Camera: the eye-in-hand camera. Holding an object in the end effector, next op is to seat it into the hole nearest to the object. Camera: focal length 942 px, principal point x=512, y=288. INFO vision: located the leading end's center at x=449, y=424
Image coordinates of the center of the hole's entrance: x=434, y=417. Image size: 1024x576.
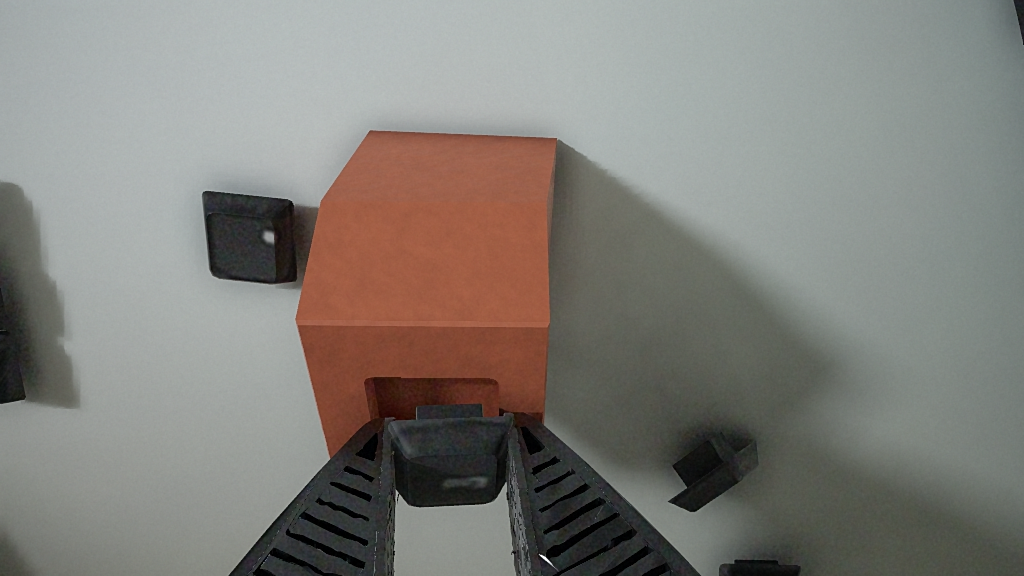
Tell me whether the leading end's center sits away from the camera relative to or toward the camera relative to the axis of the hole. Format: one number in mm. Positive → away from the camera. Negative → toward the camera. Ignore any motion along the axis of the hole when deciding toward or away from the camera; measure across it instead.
-0.4
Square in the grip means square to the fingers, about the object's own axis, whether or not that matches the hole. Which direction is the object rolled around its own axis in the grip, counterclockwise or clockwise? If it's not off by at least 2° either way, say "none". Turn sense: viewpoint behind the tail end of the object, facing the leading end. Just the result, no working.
none
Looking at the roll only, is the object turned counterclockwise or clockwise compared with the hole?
clockwise
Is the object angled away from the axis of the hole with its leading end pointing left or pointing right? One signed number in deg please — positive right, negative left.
-5
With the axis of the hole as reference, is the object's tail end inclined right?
yes
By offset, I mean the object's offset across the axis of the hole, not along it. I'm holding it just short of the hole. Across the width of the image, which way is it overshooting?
To the right.
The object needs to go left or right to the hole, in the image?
Left
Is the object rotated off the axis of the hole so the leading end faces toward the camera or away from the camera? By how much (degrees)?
away, 1°
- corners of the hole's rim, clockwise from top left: x=362, y=377, x=498, y=378, x=499, y=453, x=376, y=452
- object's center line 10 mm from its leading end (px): x=452, y=480
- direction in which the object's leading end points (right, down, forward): [-0.09, -0.72, 0.68]
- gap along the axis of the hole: 1.4 mm
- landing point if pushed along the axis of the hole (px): x=449, y=416
